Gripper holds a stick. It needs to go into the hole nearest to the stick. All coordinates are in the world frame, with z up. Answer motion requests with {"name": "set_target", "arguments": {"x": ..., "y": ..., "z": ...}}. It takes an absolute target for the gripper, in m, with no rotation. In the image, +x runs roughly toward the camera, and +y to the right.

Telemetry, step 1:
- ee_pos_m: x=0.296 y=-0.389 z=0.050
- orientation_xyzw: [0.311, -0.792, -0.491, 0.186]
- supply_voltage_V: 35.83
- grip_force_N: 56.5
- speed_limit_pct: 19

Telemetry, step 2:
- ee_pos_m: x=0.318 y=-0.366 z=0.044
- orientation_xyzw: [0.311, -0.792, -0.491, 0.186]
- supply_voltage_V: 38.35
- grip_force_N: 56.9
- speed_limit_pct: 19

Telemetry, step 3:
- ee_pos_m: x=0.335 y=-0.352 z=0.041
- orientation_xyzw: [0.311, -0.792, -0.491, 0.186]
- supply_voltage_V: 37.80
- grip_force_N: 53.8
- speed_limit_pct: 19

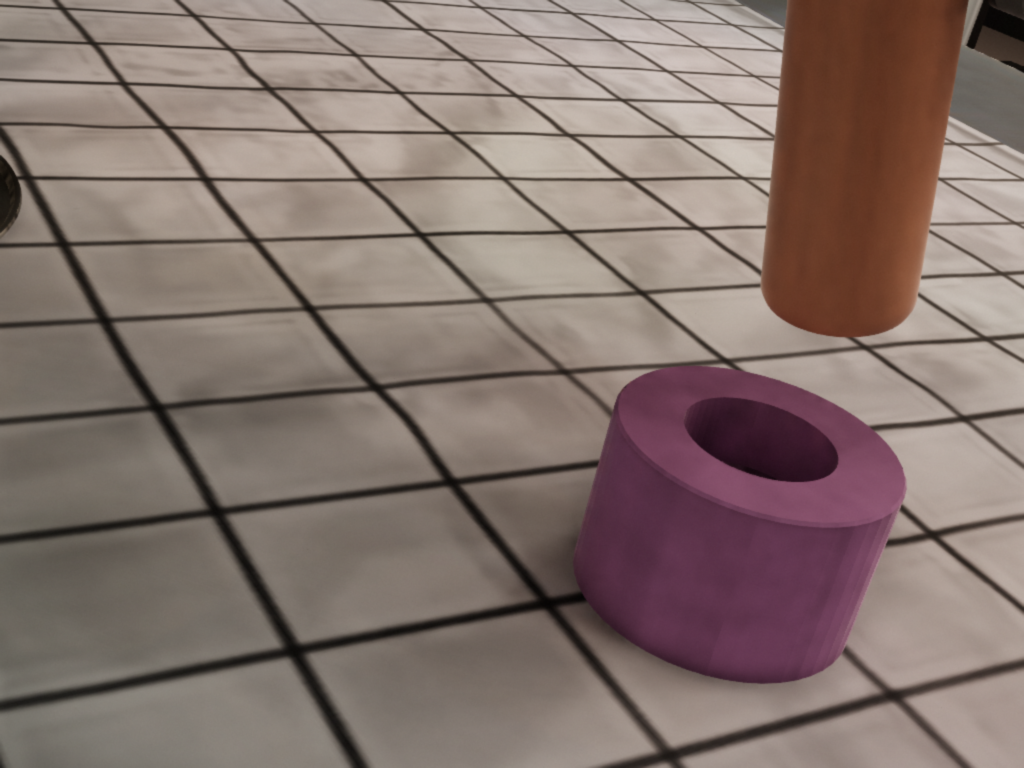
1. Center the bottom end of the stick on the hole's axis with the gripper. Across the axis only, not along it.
{"name": "set_target", "arguments": {"x": 0.341, "y": -0.358, "z": 0.041}}
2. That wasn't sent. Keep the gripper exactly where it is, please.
{"name": "set_target", "arguments": {"x": 0.335, "y": -0.352, "z": 0.041}}
